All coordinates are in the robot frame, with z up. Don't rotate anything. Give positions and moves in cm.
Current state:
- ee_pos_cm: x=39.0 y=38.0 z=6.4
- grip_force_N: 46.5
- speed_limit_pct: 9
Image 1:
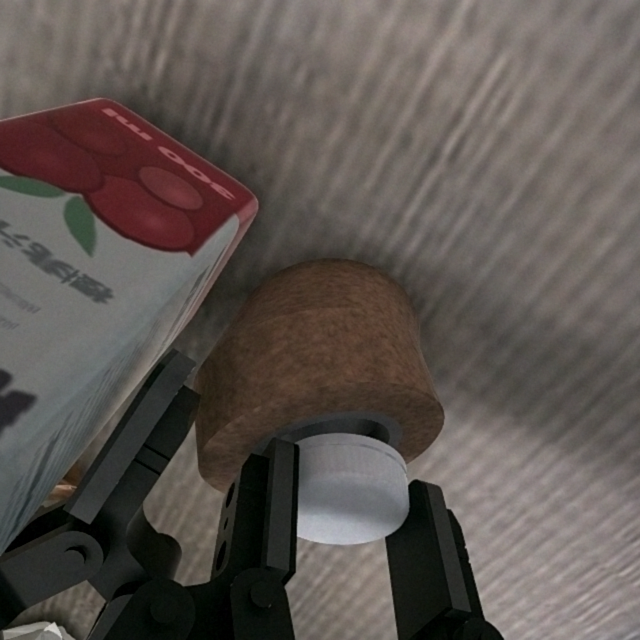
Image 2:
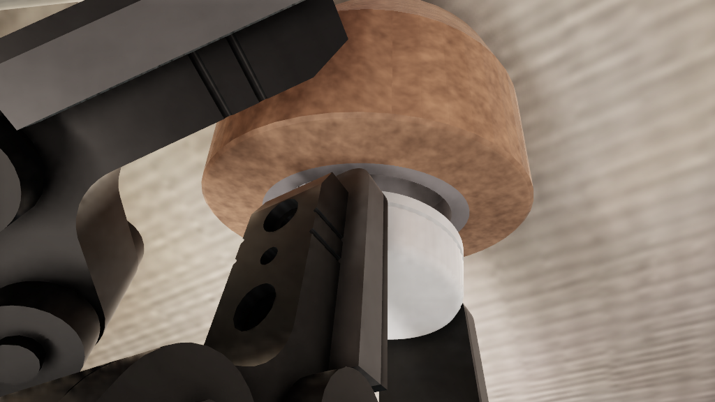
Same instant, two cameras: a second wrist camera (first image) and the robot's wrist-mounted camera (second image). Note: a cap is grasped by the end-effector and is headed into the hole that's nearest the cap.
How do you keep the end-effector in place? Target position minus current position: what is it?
x=0.0 y=0.0 z=0.0
